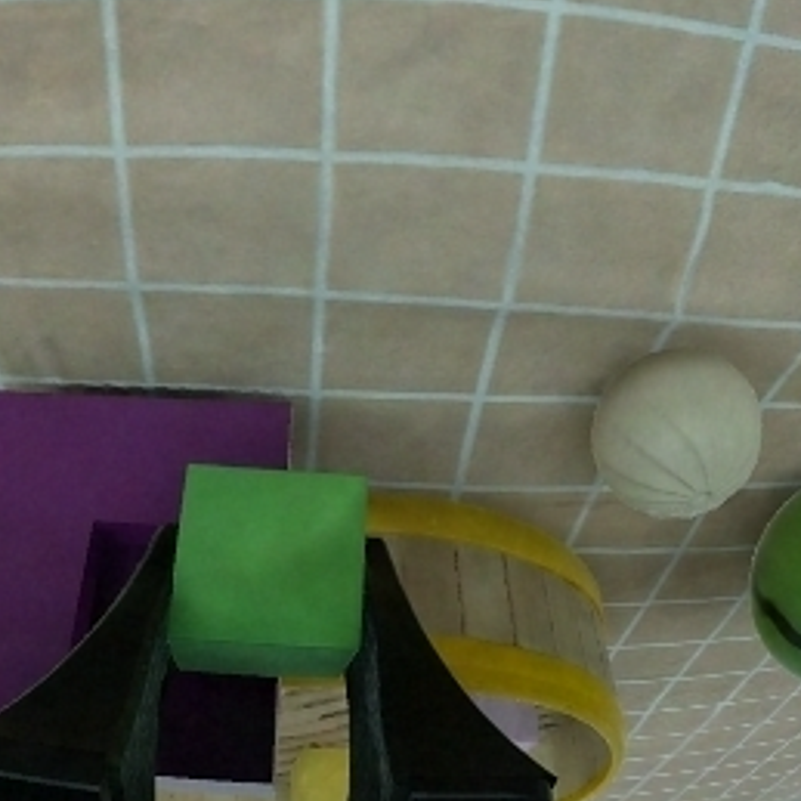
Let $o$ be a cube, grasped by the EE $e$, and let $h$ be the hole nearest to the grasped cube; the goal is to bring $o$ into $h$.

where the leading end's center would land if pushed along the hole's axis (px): (266,612)
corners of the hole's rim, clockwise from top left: (89,519), (241,529), (230,674), (68,660)
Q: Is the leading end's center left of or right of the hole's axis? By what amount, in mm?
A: right, 23.3 mm
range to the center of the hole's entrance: 19.3 cm
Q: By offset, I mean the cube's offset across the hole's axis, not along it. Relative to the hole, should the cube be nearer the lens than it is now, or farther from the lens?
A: Farther
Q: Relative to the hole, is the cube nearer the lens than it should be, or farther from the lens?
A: Nearer
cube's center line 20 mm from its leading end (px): (269,575)
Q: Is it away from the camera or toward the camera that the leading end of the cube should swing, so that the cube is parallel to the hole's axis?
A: toward
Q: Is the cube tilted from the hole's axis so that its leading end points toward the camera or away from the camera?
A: away
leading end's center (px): (265,601)
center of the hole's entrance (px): (156,594)
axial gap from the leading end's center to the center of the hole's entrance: 8.4 mm
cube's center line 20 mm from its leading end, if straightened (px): (262,569)
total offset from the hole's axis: 25.8 mm
